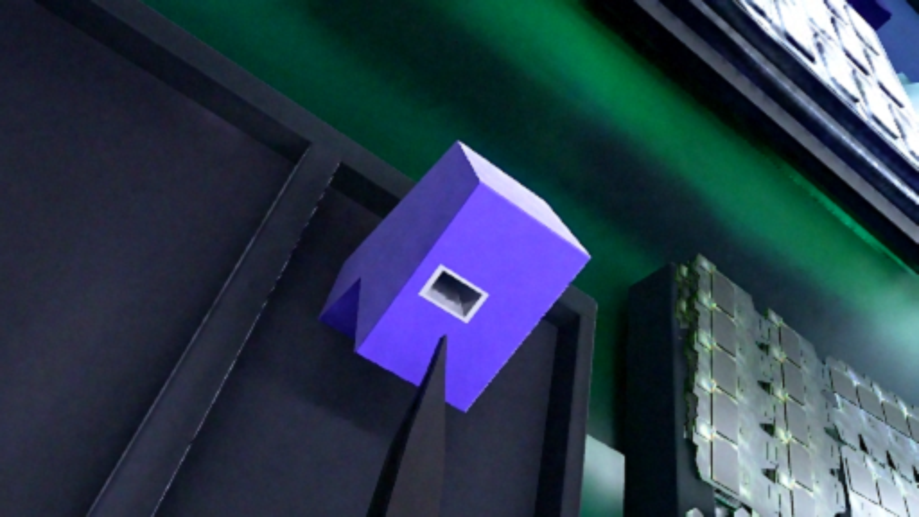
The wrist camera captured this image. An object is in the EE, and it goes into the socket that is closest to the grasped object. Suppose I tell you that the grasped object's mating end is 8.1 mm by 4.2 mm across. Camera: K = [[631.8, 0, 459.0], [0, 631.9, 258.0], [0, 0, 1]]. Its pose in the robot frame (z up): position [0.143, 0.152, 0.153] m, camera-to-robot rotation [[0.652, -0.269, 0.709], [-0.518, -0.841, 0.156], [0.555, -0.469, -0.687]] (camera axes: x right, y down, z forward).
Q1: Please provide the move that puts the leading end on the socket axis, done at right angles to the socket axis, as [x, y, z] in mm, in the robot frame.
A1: [2.6, 0.1, 3.5]
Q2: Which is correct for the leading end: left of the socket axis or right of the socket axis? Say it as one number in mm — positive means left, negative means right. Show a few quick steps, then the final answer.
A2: Leading end at (443, 337), socket at (454, 294)
Gap along the axis ≈ 14.9 mm
Pushed straight in, it lands at (437, 305)
Its miss has a component of 18.0 px left
Scale that way ≈ 4.51 px/mm
Offset = 18.0 / 4.51 = 4.0 mm
Final answer: 4.0
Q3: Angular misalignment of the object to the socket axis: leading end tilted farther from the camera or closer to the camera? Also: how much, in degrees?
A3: closer, 1°
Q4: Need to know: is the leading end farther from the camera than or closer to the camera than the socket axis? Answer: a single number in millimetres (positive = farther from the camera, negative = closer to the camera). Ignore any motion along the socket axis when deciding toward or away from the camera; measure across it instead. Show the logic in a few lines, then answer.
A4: Leading end at (443, 337), socket at (454, 294)
Gap along the axis ≈ 14.9 mm
Pushed straight in, it lands at (437, 305)
Its miss has a component of 7.1 px farther from the camera
Scale that way ≈ 4.07 px/mm
Offset = 7.1 / 4.07 = 1.7 mm
Final answer: 1.7
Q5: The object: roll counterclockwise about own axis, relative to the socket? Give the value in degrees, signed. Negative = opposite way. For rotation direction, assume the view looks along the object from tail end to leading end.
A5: -13
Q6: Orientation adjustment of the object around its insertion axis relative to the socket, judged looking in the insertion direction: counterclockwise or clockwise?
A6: counterclockwise
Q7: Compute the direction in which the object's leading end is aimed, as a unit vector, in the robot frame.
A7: [0.82, 0.44, -0.36]
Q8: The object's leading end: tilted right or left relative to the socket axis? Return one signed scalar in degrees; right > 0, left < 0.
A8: 13
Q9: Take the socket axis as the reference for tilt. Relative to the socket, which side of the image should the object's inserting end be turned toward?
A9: Left
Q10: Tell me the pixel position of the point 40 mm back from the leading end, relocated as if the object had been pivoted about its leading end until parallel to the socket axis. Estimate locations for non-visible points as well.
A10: (467, 472)
